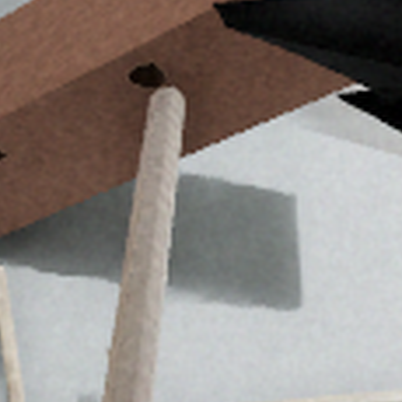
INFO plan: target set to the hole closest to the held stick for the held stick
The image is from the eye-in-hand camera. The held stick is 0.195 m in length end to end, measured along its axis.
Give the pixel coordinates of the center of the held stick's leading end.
(167, 100)
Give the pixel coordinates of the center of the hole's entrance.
(147, 77)
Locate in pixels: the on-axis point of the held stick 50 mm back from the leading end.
(139, 316)
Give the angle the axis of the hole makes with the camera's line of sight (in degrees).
48°
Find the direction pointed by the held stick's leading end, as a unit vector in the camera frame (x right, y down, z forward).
[0.03, -0.60, 0.80]
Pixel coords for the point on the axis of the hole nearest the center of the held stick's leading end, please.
(146, 91)
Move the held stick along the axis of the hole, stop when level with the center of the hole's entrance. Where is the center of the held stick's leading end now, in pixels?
(169, 87)
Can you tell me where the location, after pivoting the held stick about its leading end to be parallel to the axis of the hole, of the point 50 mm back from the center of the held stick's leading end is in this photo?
(147, 341)
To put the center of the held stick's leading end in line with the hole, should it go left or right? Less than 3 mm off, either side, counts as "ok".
left
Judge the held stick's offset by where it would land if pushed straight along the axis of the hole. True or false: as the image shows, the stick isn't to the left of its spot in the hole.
True
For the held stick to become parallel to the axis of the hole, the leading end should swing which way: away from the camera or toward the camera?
toward
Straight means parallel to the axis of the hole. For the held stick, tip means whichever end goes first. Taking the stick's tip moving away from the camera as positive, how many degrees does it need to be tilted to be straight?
-8°
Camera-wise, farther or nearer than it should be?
Farther
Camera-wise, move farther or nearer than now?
Nearer
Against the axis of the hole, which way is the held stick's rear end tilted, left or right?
left
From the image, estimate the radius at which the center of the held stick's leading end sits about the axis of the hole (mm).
5.0 mm
